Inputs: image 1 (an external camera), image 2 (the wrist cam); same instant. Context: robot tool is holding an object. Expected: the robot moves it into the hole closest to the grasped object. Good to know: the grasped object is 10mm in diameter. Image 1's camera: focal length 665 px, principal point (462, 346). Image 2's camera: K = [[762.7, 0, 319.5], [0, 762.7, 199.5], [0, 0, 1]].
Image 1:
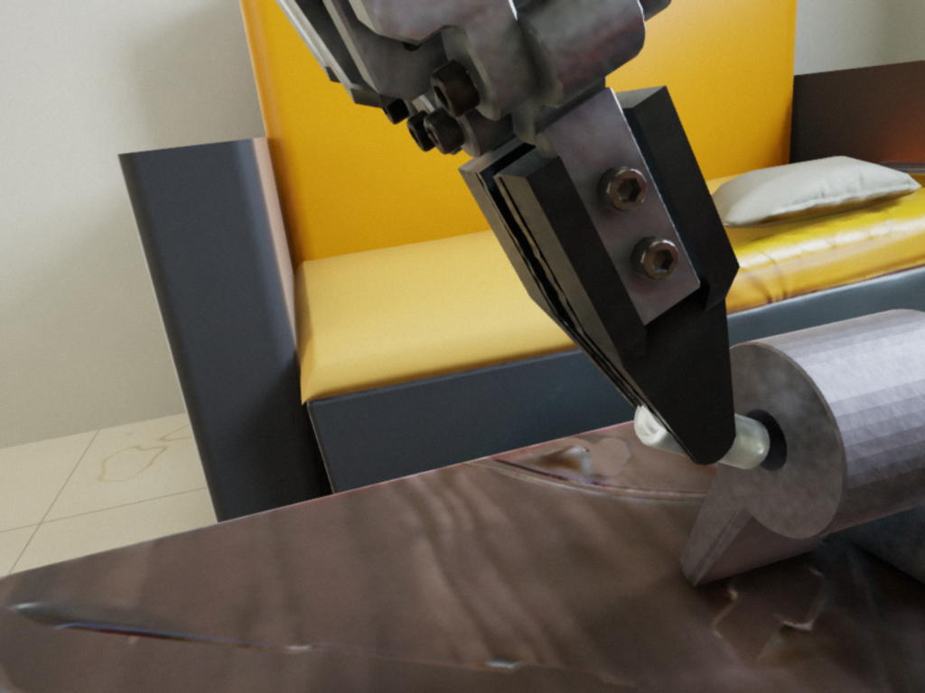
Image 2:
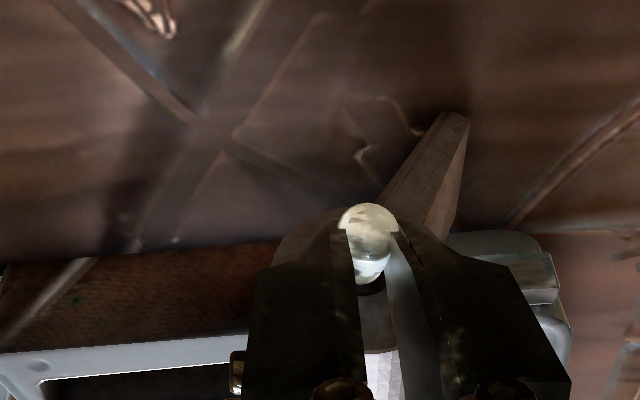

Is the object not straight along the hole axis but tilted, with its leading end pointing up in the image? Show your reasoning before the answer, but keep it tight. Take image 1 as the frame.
Leading end at (752, 445)
20 mm back along its center line: (662, 418)
If it were straight, that would be at (652, 471)
The difference has a component of 47.9 px up in the image
At about 6.04 px/mm, that's 47.9 / 6.04 = 7.9 mm
Its back end leans asin(7.9 / 20) = 23° that way, so its leading end points down in the image
=> No

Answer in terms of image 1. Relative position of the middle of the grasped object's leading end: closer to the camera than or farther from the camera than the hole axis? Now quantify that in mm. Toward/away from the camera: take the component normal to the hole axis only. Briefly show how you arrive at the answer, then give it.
Image 1: leading end at (752, 445), hole at (764, 440)
Image 2: leading end at (359, 262), hole at (362, 272)
Let g be the gap along the axis, d the offset away from image 1's camera, and s the offset downward in image 1
s ≈ 0.4 mm
In image 1 it looks 2.1 mm out along the axis: 0.82 g + 0.57 d = 2.1
In image 2 it looks -0.6 mm across the axis (right is positive): 0.78 d - 0.63 s = -0.6
Solving: g = 2.9 mm, d = -0.4 mm
=> 0.4 mm closer

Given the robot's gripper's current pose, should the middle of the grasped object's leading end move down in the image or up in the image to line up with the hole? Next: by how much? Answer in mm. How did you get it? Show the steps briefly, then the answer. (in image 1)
Leading end at (752, 445), hole at (764, 440)
Gap along the axis ≈ 2.9 mm
Pushed straight in, it lands at (766, 441)
Its miss has a component of 2.3 px down in the image
Scale that way ≈ 5.78 px/mm
Offset = 2.3 / 5.78 = 0.4 mm
=> 0.4 mm up

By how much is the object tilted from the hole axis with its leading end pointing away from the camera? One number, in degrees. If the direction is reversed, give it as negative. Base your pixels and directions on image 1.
16
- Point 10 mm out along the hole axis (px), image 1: (715, 452)
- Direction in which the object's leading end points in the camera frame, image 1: [0.90, 0.27, 0.33]
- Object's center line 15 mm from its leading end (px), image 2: (365, 242)
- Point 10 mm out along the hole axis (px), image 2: (363, 236)
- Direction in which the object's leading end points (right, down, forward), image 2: [-0.01, 0.29, 0.96]
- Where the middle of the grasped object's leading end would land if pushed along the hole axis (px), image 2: (359, 271)

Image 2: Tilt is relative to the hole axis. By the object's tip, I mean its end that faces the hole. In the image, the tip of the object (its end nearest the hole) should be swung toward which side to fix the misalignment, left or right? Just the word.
right

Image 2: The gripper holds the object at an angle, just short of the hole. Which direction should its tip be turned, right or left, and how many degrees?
Right, 3 degrees

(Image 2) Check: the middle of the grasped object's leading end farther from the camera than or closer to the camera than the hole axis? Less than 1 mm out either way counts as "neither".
neither
